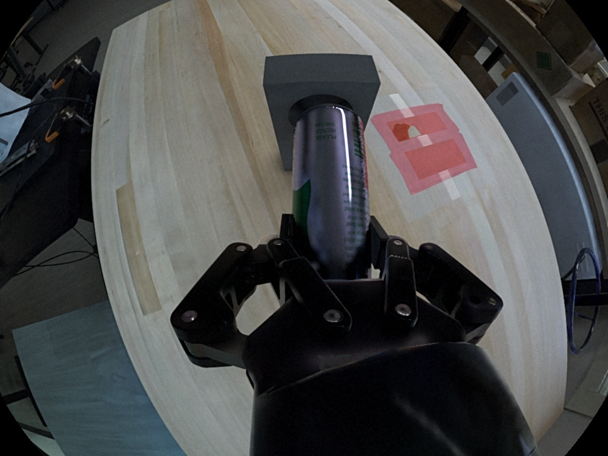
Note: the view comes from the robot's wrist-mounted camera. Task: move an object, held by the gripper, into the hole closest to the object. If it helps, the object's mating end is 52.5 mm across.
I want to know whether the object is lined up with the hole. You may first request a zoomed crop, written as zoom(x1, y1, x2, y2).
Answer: zoom(200, 0, 540, 340)
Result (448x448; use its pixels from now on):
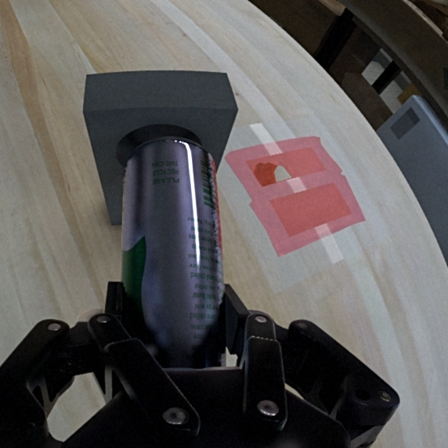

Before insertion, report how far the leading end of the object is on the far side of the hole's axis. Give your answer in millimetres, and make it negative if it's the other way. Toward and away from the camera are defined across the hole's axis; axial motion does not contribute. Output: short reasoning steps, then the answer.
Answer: Leading end at (169, 158), hole at (159, 152)
Gap along the axis ≈ 10.5 mm
Pushed straight in, it lands at (167, 145)
Its miss has a component of 6.9 px towards the camera
Scale that way ≈ 0.97 px/mm
Offset = 6.9 / 0.97 = 7.1 mm
=> -7.1

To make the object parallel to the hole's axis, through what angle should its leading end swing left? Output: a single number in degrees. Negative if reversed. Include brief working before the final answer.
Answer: Leading end at (169, 158)
50 mm back along its center line: (171, 235)
If it were straight, that would be at (175, 235)
The difference has a component of 4.4 px left
At about 1.9 px/mm, that's 4.4 / 1.9 = 2.3 mm
Its rear end leans asin(2.3 / 50) = 3° that way, so its leading end points right
=> 3

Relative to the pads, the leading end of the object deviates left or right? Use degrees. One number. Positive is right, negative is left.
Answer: 0

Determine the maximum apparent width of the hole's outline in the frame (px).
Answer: 87 px

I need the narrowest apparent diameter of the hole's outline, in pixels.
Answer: 52 px

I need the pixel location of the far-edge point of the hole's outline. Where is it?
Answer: (162, 175)

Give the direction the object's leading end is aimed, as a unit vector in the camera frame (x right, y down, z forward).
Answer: [0.01, -0.99, 0.17]
